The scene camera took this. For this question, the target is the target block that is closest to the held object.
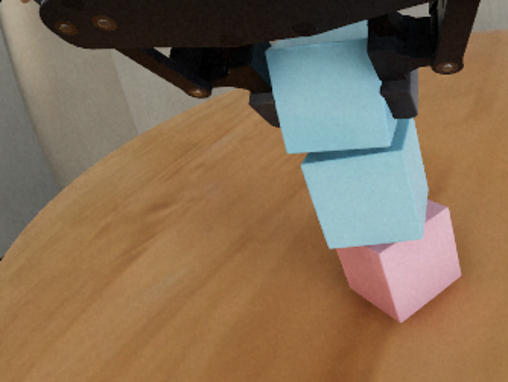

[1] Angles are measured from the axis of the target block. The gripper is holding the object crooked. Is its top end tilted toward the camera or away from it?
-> toward
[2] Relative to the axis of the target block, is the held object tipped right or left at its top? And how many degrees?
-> 4° right
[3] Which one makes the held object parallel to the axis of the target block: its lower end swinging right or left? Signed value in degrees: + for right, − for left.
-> 4
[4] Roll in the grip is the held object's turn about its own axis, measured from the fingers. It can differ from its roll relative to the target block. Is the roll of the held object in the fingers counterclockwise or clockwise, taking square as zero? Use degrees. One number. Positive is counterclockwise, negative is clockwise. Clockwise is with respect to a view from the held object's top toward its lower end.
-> 1
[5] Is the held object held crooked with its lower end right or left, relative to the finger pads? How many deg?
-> 0°
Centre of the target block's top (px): (359, 135)
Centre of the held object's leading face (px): (347, 129)
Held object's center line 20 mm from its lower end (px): (336, 65)
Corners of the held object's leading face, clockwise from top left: (314, 114), (401, 107), (390, 147), (286, 154)
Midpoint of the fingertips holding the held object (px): (340, 88)
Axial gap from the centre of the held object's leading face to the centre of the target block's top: 2.6 mm
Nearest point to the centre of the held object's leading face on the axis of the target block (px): (357, 127)
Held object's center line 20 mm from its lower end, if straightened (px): (332, 65)
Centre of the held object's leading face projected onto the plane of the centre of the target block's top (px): (349, 136)
